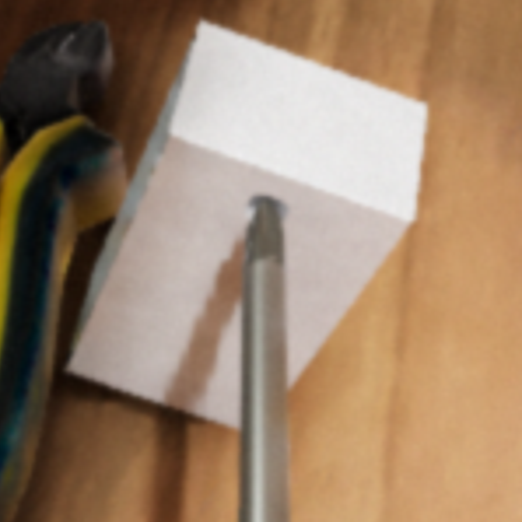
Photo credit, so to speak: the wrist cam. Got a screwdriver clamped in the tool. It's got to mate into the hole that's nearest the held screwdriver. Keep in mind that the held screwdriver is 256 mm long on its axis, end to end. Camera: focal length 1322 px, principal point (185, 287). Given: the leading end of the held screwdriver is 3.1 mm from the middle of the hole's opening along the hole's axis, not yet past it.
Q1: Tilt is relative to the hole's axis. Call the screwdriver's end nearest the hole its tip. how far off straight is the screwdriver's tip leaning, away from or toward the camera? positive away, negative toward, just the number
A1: +8°
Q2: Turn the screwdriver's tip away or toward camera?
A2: toward
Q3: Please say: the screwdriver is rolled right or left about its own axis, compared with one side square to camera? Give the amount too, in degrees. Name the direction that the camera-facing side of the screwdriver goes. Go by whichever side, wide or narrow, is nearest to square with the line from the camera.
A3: Unclear from this view: probably between 8 deg right and 43 deg right. I'd look again from closer, or from another side.
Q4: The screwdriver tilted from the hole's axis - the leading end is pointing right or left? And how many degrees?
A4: Left, 8 deg
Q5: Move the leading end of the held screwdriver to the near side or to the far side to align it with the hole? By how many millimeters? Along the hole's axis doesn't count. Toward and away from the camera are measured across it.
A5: Far side, 5 mm
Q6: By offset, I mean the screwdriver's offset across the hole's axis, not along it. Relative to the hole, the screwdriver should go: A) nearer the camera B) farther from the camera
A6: B
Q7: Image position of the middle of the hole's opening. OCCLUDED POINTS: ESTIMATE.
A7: (266, 210)
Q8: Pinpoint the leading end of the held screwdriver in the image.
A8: (264, 202)
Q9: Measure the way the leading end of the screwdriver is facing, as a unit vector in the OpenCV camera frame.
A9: [0.04, -0.71, 0.71]
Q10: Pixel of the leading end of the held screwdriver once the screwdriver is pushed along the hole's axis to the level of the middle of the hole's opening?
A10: (267, 186)
